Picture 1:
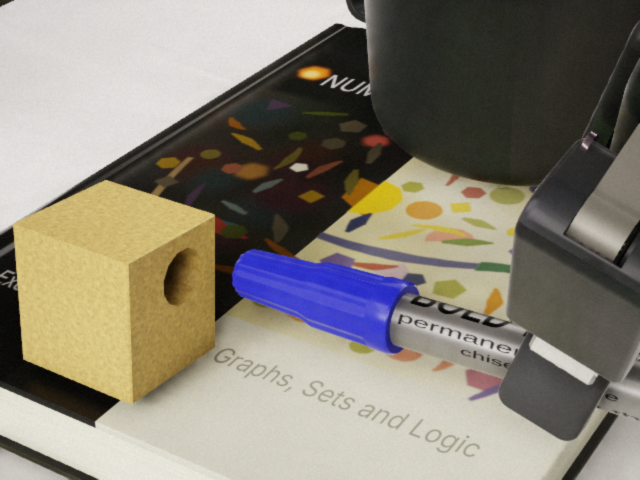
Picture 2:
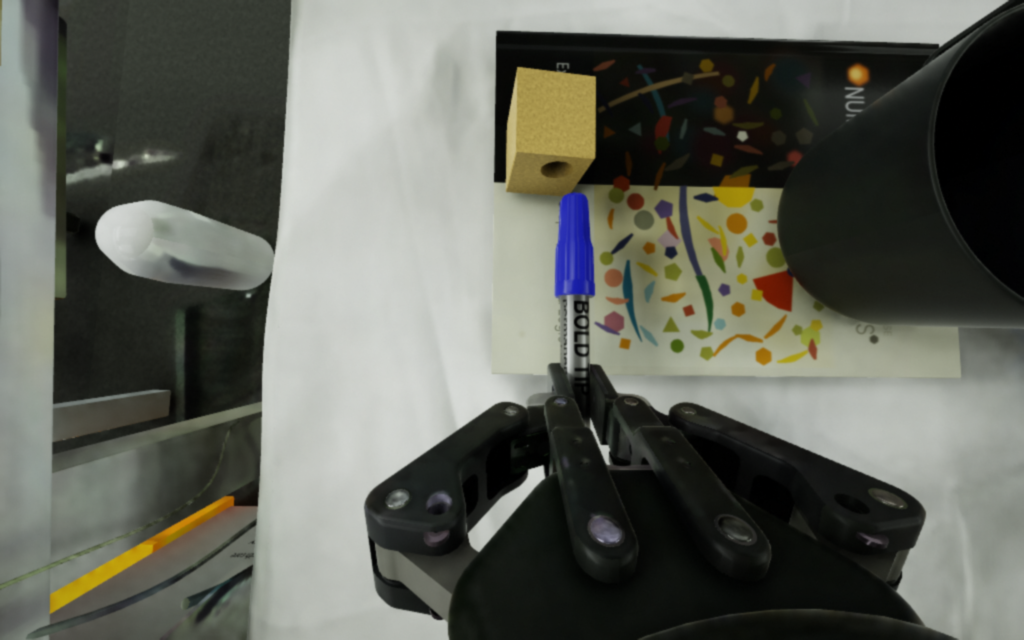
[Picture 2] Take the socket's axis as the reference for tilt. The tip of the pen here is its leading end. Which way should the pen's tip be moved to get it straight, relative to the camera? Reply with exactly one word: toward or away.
toward
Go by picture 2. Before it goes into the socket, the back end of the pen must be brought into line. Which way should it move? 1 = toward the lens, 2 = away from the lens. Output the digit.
2
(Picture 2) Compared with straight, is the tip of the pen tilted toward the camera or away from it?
The tip is tilted 2° away from the camera.
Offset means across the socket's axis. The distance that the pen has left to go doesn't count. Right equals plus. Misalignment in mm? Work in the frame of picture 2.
8.7 mm
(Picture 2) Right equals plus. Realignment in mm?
-8.7 mm
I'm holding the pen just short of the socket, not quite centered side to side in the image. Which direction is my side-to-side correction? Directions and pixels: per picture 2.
Leftward.
